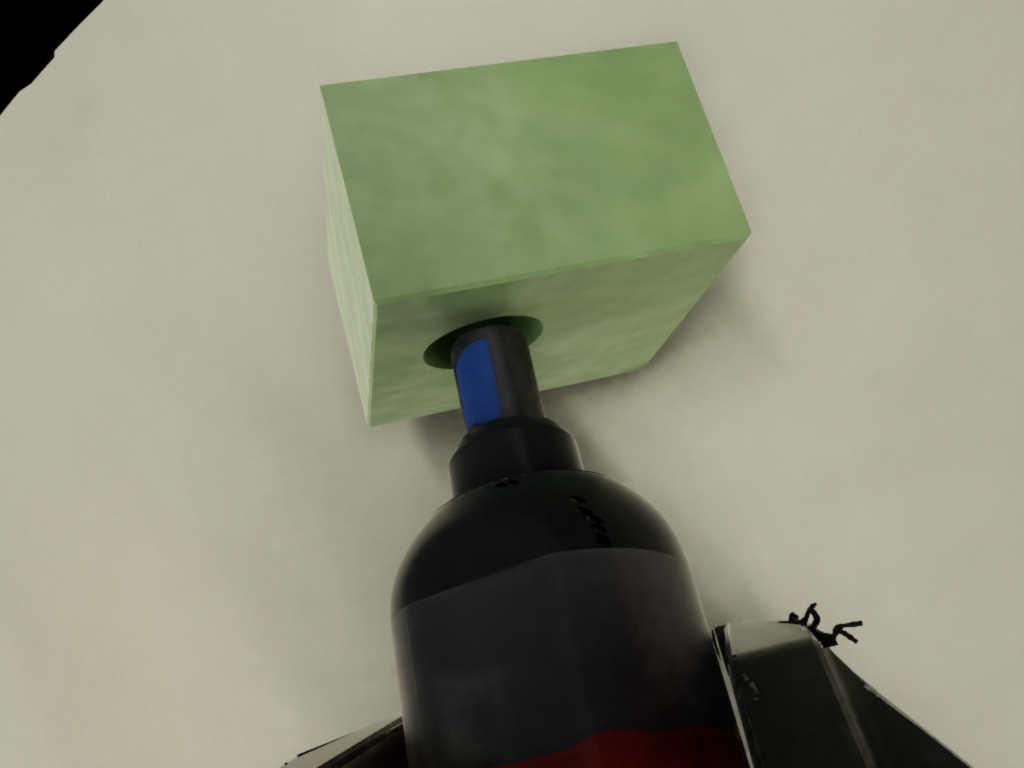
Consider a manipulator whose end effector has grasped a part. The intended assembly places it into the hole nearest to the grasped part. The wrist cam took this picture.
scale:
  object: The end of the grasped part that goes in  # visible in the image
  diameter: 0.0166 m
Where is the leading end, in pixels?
[488, 346]

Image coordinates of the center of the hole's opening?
[483, 343]

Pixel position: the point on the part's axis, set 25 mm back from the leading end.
[525, 518]

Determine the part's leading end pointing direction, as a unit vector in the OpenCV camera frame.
[-0.19, -0.85, 0.49]

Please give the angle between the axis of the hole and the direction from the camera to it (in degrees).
70

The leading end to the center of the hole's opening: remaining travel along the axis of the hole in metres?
0.003 m

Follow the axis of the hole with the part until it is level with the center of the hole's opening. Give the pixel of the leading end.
[482, 326]

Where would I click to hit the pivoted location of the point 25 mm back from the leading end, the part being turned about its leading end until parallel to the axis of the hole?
[540, 526]

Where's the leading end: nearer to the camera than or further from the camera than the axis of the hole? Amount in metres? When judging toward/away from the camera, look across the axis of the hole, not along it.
0.007 m nearer

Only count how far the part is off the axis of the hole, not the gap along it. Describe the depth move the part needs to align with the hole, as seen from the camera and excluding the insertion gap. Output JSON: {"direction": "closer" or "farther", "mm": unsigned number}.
{"direction": "farther", "mm": 7}

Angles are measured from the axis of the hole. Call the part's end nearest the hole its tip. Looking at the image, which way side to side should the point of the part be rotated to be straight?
Left

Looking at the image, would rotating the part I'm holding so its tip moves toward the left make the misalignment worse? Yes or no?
No

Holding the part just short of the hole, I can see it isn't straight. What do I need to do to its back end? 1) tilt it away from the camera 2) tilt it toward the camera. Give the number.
1
